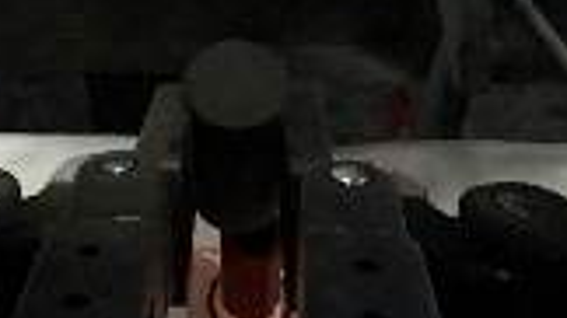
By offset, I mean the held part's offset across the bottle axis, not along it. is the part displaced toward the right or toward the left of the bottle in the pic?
toward the left
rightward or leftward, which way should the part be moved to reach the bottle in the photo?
rightward
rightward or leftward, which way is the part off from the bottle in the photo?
leftward
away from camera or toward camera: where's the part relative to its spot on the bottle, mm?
away from camera, 2 mm
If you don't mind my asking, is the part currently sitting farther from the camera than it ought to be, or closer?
farther
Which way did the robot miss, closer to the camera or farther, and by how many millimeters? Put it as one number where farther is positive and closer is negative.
+2 mm
